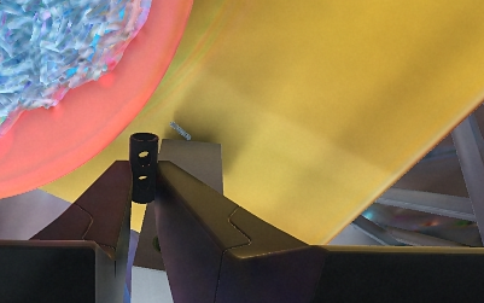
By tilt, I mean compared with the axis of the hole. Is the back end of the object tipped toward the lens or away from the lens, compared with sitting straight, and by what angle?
Away from the lens, 9°
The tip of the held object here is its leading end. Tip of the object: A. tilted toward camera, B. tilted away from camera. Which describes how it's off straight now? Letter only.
A
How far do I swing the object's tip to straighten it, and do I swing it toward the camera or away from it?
9°, away from the camera
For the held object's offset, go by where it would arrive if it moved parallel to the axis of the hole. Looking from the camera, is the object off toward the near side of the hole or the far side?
Near side
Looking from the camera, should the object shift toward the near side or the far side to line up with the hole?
Far side
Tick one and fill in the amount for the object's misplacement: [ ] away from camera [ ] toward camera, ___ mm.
Toward camera, 5 mm
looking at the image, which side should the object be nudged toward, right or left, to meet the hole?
right
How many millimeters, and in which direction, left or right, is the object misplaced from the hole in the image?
9 mm, left
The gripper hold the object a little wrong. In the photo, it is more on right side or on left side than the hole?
Left side
